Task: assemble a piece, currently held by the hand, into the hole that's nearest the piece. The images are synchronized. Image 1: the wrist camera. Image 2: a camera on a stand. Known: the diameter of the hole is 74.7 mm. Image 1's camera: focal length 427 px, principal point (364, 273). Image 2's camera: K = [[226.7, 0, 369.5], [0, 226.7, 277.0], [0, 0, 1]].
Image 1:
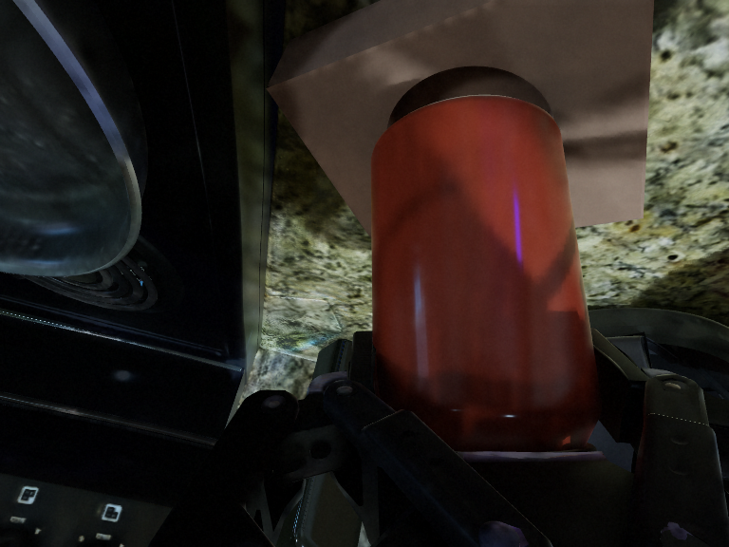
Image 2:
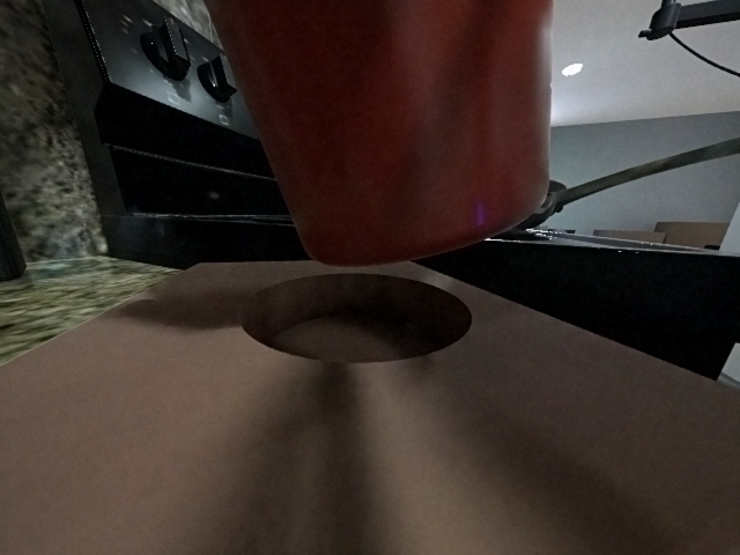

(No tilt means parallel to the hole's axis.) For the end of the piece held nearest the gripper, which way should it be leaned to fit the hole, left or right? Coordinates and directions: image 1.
left

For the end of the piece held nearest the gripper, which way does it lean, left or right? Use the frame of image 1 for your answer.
right

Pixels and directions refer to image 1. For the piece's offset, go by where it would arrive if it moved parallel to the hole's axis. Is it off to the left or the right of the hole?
left

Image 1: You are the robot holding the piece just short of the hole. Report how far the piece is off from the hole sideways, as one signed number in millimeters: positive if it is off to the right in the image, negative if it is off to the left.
-1.9 mm

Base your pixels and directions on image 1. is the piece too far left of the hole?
yes

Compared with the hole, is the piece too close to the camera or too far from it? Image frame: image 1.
Too close

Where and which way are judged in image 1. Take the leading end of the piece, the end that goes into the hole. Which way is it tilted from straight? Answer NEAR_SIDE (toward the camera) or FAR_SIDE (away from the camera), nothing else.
NEAR_SIDE

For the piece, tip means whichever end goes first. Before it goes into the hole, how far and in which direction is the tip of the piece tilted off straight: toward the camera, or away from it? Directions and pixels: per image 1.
18° toward the camera
